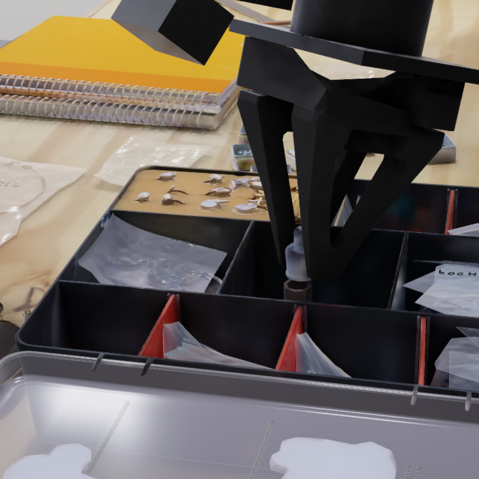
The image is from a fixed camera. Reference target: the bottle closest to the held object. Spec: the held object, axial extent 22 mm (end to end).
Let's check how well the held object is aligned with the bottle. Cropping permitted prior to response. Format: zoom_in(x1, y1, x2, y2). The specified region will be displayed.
zoom_in(260, 220, 360, 320)
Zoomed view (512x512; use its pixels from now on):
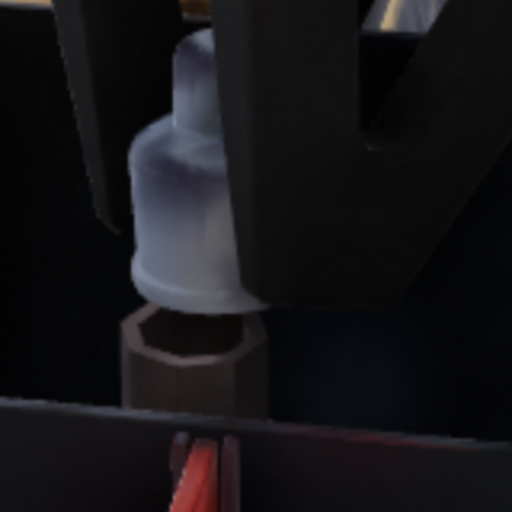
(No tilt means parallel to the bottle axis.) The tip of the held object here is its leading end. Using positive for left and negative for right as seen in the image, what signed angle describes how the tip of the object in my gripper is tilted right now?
-4°
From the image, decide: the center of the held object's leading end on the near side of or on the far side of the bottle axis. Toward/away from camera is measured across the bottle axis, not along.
far side
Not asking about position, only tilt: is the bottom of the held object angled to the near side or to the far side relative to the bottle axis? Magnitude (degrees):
4° to the near side
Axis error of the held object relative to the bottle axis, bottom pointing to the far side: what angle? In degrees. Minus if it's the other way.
-4
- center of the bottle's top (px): (194, 330)
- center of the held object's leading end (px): (229, 274)
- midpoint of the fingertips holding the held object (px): (245, 269)
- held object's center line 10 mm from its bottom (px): (222, 167)
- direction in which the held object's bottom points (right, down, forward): [0.09, 0.92, 0.39]
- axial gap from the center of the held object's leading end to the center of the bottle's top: 4.2 mm
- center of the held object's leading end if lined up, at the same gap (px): (193, 287)
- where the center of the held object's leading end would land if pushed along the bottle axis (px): (229, 316)
